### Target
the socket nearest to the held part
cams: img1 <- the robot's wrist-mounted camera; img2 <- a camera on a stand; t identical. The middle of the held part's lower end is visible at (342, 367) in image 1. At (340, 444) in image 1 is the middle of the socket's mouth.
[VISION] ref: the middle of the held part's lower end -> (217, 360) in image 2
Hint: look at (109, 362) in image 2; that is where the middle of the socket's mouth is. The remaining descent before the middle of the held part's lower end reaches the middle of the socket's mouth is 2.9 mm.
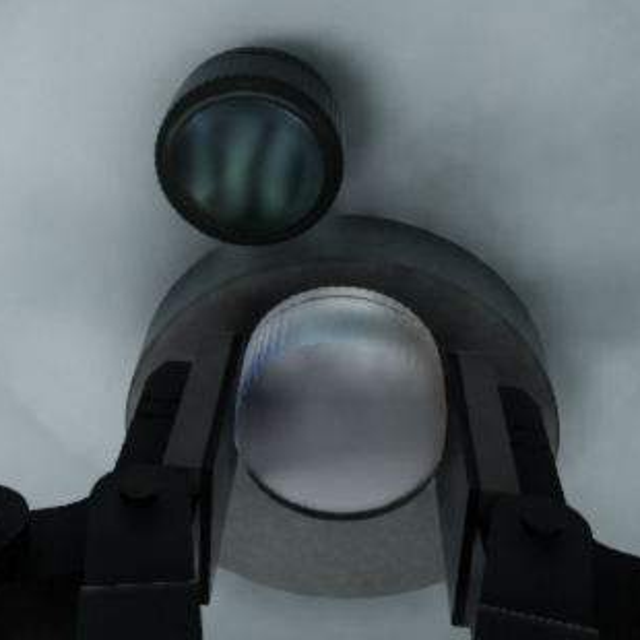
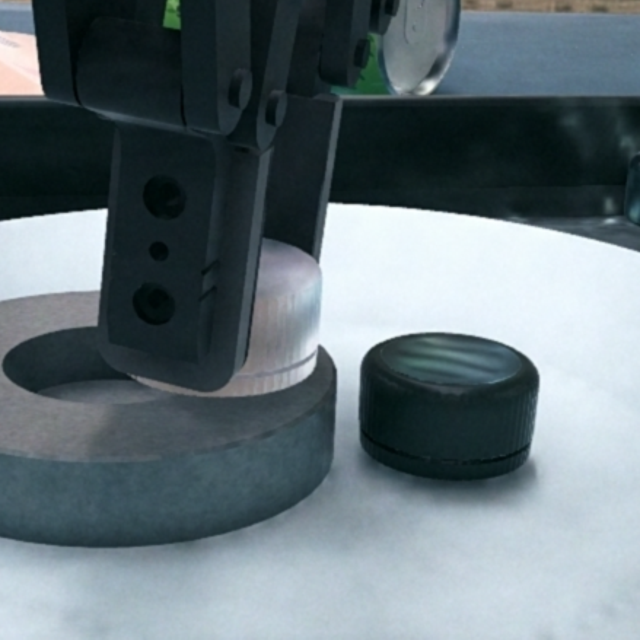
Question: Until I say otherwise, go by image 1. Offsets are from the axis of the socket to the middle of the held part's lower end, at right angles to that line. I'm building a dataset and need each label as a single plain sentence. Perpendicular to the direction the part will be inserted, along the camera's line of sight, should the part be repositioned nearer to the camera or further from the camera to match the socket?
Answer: It should be repositioned further from the camera.
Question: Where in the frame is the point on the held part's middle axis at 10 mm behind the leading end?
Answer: (340, 406)
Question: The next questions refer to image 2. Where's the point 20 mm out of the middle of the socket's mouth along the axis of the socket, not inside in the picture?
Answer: (109, 248)
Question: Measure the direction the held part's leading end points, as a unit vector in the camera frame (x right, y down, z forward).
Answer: [-0.01, 0.95, 0.32]
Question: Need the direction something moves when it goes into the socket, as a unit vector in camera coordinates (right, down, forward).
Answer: [-0.02, 0.95, 0.32]
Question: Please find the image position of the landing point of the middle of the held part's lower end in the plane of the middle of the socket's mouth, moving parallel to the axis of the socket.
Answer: (216, 376)
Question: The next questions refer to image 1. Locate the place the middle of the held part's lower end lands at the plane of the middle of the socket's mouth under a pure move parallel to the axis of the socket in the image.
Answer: (342, 356)
